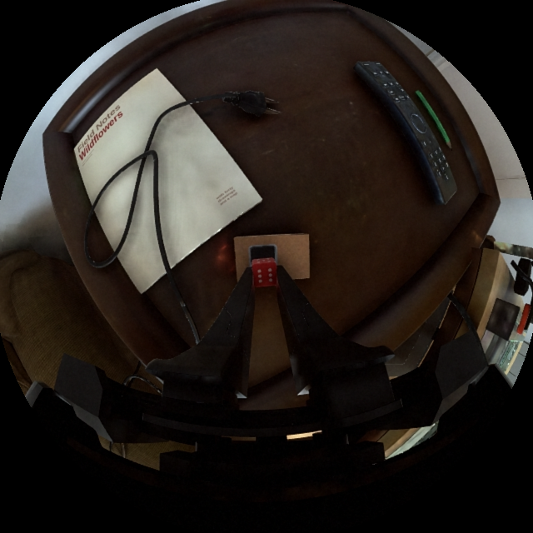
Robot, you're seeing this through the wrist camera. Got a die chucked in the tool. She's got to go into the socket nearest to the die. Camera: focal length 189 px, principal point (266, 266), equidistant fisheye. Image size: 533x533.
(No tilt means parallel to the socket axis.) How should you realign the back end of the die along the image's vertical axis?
Tilt it up

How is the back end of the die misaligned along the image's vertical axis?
Tilted down

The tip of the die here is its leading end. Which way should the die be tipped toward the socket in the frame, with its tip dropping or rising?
dropping

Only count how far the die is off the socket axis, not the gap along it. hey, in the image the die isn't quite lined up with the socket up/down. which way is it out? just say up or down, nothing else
down
